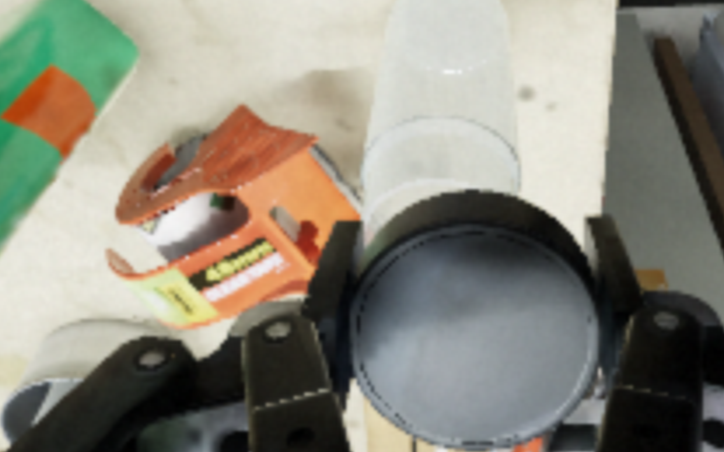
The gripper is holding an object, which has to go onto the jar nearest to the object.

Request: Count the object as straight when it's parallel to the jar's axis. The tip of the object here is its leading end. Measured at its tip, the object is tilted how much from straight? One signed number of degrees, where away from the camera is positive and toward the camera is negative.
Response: +18°
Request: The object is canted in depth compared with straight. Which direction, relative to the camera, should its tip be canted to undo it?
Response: Toward the camera
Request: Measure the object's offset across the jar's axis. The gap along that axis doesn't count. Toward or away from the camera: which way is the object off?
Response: Toward the camera
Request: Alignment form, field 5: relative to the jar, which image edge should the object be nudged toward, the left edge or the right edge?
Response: Left edge
